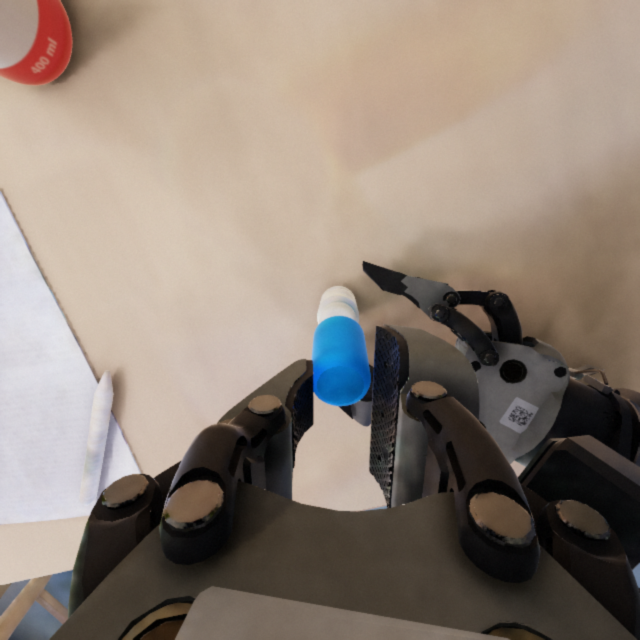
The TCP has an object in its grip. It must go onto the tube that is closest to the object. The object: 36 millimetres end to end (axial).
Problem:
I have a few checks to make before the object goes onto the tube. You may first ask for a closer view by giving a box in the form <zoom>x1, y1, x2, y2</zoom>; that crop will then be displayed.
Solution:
<zoom>240, 300, 370, 430</zoom>
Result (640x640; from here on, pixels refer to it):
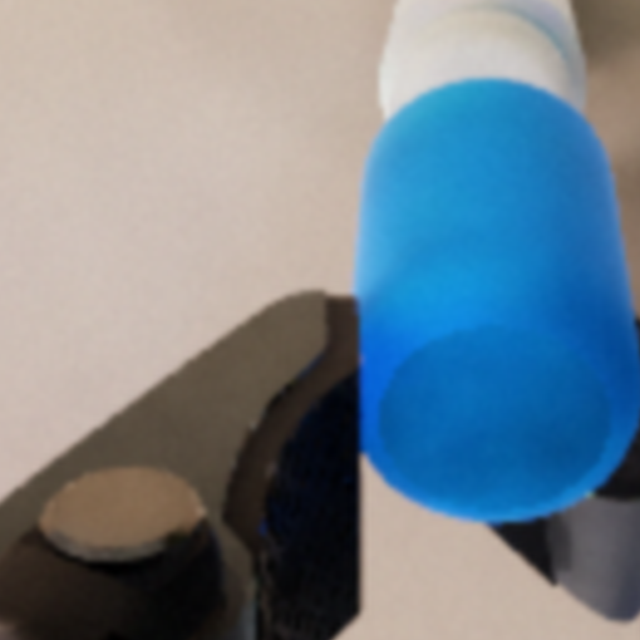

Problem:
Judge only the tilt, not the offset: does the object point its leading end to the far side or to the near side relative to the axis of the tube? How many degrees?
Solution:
12 degrees to the near side

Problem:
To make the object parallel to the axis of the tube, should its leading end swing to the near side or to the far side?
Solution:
far side

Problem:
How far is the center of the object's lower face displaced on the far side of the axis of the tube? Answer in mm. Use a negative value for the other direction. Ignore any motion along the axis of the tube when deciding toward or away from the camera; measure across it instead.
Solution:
-1
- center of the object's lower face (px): (486, 187)
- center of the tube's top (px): (483, 123)
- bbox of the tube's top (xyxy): [388, 30, 578, 213]
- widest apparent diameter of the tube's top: 192 px
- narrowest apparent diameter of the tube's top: 183 px
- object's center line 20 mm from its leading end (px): (490, 304)
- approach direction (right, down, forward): [0.05, -0.26, 0.97]
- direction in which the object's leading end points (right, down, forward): [0.04, -0.46, 0.89]
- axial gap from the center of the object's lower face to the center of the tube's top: 25 mm
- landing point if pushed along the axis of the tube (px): (486, 118)
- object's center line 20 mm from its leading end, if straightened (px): (487, 259)
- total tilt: 12 degrees
